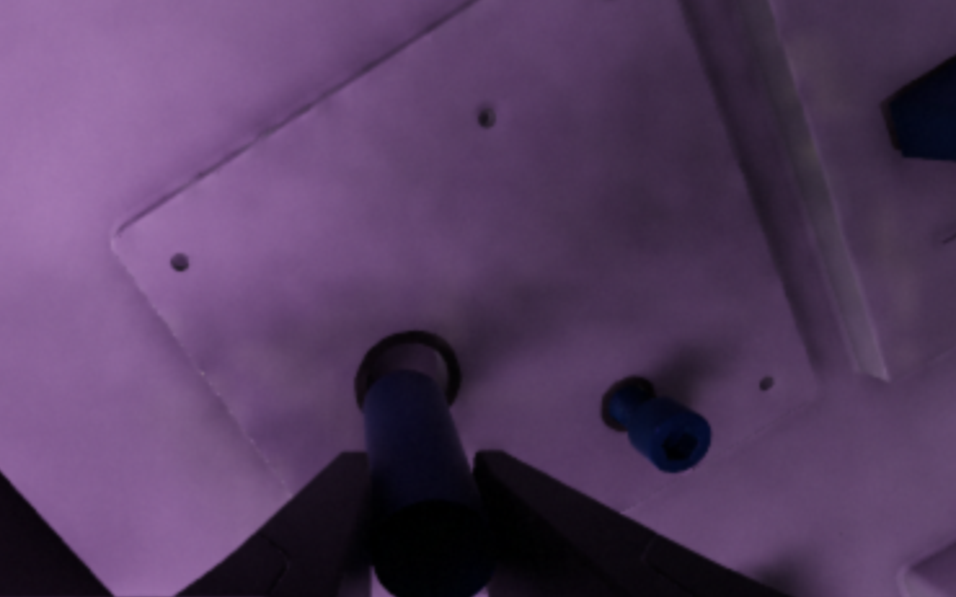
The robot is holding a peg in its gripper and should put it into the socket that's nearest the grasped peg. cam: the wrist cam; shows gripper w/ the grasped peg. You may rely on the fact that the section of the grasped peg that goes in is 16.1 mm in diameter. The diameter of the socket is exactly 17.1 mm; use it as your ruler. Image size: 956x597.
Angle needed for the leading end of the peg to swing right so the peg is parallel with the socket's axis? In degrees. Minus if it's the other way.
-10

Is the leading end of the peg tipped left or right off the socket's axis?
Right

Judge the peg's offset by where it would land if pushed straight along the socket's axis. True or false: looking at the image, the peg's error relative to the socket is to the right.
False

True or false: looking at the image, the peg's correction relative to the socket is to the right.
True

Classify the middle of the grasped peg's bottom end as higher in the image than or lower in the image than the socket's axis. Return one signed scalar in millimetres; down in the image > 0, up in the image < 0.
2.2

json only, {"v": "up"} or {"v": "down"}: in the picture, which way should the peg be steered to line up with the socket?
{"v": "up"}

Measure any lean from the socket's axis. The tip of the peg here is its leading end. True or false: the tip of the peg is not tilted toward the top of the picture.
True

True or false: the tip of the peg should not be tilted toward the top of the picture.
False
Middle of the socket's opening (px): (408, 383)
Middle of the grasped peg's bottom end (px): (404, 408)
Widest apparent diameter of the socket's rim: 86 px
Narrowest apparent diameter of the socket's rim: 75 px
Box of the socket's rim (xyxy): [366, 343, 448, 421]
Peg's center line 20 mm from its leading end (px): (414, 454)
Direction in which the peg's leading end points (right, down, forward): [0.04, -0.29, 0.96]
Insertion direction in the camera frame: [-0.14, -0.32, 0.94]
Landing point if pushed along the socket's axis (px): (395, 393)
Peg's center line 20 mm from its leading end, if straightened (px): (434, 457)
